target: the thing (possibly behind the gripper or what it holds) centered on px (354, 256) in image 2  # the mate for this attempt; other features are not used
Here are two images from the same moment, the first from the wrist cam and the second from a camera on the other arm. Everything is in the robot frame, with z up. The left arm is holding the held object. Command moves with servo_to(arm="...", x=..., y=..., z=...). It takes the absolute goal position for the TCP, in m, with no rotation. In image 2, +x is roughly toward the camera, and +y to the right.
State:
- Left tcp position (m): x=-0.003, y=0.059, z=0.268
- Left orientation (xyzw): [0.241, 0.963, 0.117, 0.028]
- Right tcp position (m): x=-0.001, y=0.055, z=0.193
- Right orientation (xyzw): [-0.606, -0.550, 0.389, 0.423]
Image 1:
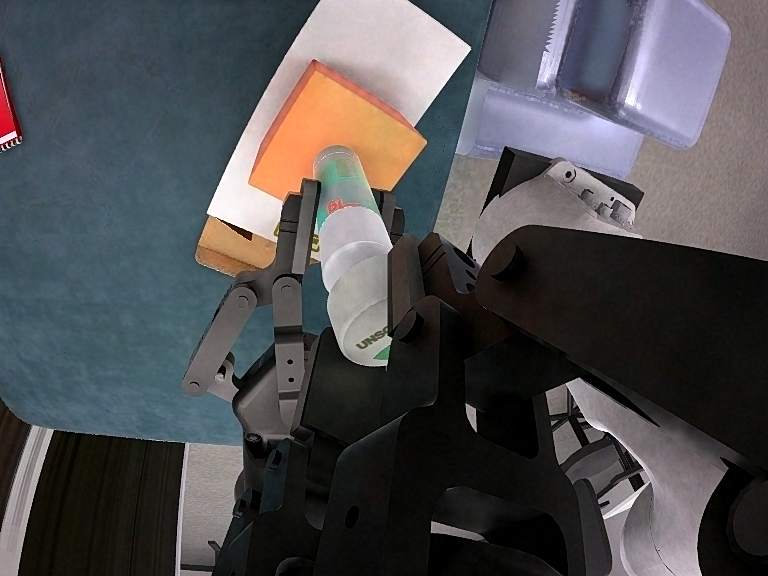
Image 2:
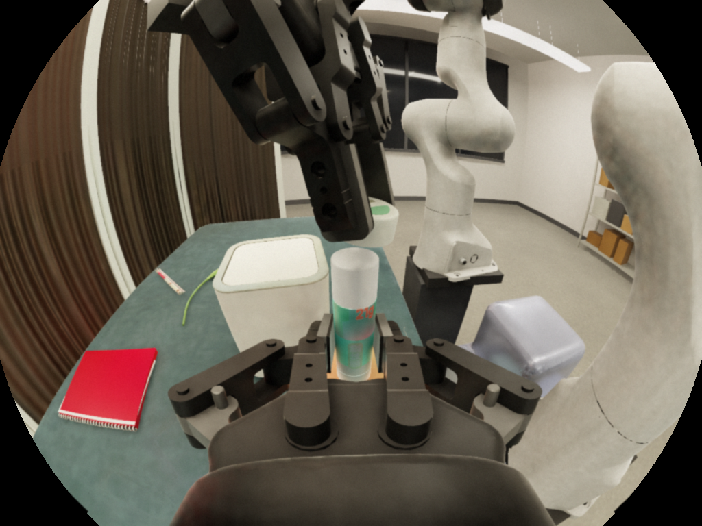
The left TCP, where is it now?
x=-0.003, y=0.059, z=0.268
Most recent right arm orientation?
[-0.606, -0.550, 0.389, 0.423]
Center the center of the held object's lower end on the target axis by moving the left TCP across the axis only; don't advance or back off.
servo_to(arm="left", x=-0.001, y=0.055, z=0.268)
